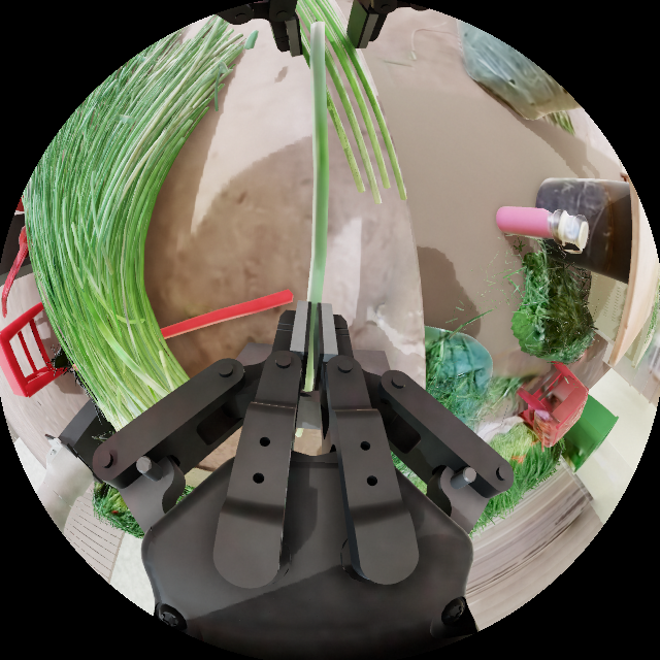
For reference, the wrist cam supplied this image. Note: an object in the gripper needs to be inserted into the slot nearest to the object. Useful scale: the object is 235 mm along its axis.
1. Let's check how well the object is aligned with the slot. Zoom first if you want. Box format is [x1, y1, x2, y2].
[250, 340, 360, 450]
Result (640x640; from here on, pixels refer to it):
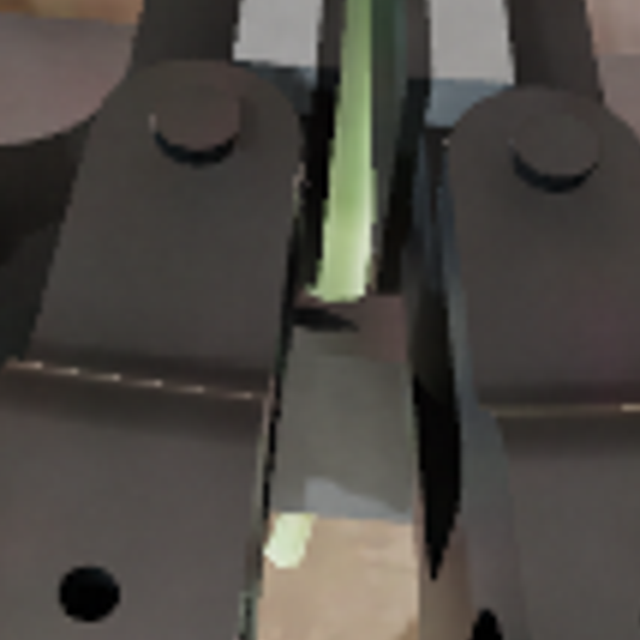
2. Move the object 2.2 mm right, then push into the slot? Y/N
No. That move goes the wrong way. Shift the object 2.2 mm left. Then push it straight in.
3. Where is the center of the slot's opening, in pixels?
[310, 317]
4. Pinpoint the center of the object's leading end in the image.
[330, 301]
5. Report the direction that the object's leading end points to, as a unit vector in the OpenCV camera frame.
[-0.02, 0.92, 0.40]
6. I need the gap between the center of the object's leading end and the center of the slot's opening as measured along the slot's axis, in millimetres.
1.8 mm
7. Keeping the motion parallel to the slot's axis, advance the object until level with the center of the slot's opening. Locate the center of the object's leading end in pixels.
[331, 314]
